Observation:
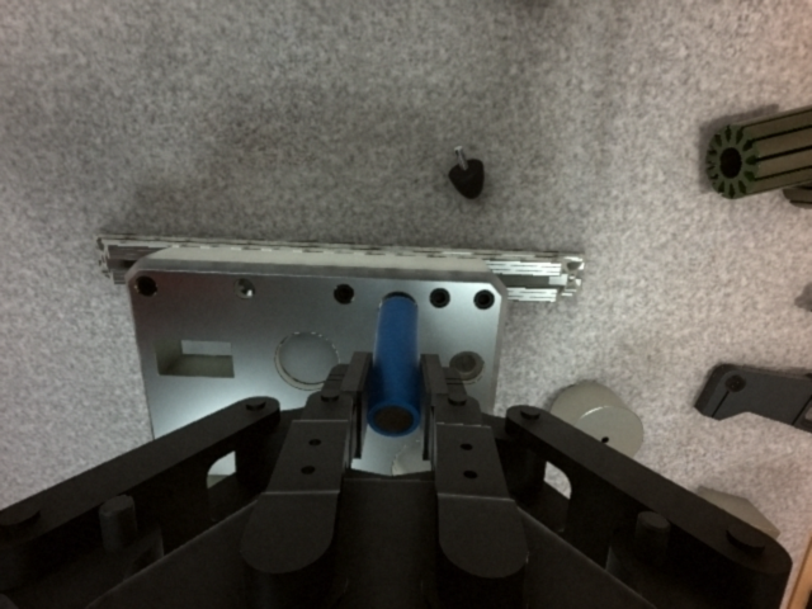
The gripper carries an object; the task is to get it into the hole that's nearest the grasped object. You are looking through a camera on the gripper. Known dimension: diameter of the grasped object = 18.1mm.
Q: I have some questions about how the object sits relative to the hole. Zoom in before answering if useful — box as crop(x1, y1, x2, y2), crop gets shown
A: crop(280, 270, 450, 440)
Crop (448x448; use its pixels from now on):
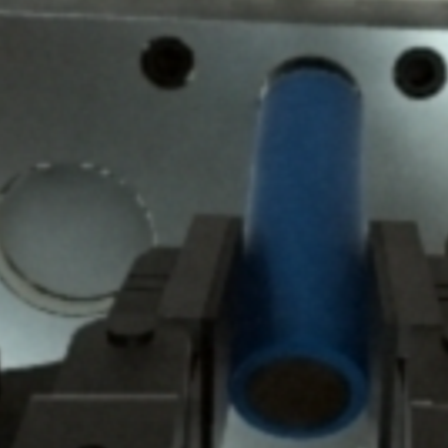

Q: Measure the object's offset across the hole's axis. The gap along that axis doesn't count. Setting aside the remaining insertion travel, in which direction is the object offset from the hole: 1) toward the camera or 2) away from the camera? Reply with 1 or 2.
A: 1

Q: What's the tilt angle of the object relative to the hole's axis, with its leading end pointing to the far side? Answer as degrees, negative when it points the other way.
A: -15

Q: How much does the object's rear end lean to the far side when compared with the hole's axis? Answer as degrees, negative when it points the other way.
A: +15
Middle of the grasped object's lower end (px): x=311, y=111
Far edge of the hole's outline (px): x=309, y=153
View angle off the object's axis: 34°
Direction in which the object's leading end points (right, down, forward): [0.01, -0.55, 0.84]
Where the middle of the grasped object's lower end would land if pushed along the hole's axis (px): x=311, y=95
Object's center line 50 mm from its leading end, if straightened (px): x=308, y=238
